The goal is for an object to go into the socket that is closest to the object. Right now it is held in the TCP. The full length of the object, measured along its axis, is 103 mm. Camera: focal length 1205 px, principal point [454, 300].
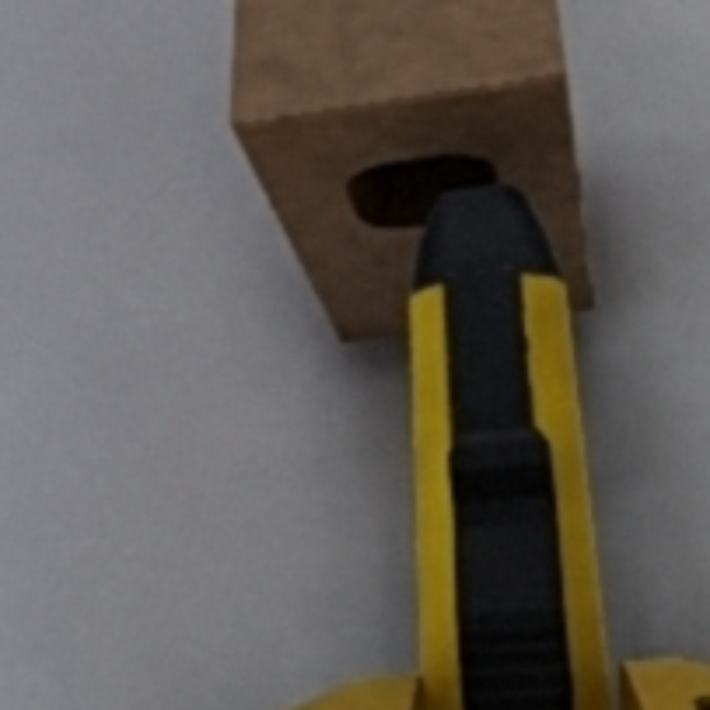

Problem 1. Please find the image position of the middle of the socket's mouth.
[424, 192]
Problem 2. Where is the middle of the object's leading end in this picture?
[482, 205]
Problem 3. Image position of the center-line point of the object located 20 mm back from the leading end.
[496, 401]
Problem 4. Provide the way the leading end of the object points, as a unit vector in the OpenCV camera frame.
[-0.05, -0.90, 0.43]
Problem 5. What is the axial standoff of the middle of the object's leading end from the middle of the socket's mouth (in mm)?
6.7 mm
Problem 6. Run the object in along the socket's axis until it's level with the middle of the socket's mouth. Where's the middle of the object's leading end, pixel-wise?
[477, 149]
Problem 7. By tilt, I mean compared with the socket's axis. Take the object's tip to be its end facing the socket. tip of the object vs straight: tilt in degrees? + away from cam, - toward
-5°
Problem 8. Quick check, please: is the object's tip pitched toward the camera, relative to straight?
Yes
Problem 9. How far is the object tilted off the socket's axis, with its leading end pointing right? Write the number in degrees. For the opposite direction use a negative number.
1
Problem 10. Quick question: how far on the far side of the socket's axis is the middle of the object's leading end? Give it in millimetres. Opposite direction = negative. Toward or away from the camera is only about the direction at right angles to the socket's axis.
-6.5
